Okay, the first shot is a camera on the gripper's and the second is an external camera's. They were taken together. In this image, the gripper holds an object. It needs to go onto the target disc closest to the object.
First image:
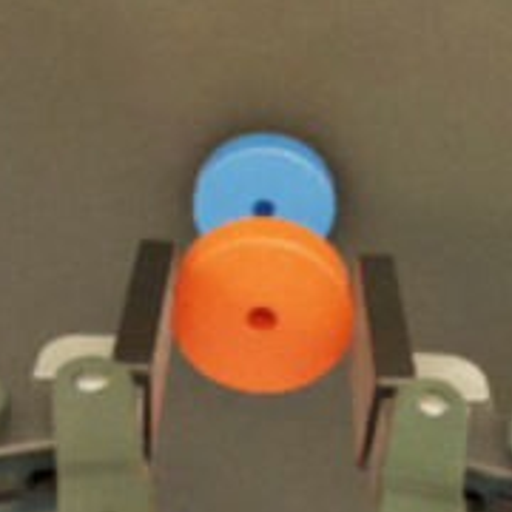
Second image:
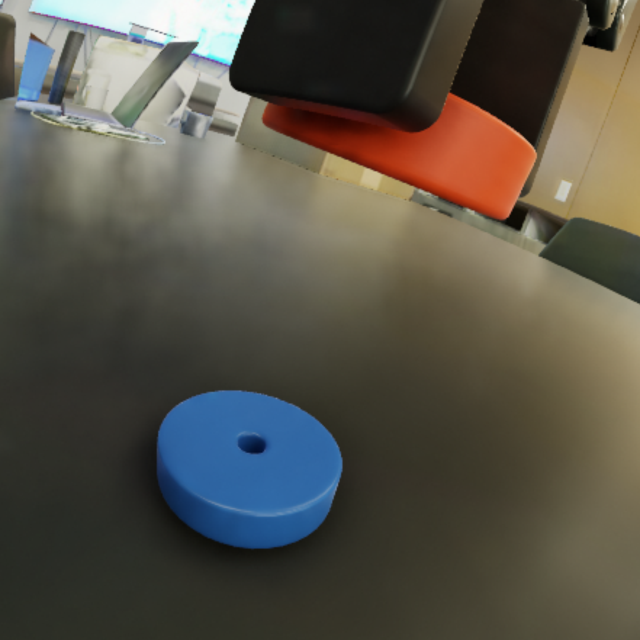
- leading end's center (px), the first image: (262, 292)
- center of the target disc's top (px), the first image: (263, 211)
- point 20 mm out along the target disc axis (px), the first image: (263, 253)
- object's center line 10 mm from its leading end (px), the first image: (261, 321)
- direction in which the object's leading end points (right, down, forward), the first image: [0.03, -0.44, 0.90]
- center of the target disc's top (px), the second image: (251, 441)
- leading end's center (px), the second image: (383, 172)
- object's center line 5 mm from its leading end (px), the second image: (397, 138)
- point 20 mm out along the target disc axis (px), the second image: (270, 345)
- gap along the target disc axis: 51.1 mm
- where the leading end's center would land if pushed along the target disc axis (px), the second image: (292, 471)
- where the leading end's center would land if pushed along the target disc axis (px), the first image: (264, 175)
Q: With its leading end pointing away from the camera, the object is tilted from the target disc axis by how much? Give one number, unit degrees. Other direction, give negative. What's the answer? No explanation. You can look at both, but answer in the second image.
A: 1
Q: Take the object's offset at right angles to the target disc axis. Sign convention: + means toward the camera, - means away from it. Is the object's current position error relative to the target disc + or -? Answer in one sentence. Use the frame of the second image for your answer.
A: The error is +.
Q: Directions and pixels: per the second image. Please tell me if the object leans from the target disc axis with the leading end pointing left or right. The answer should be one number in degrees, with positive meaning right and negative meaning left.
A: -1
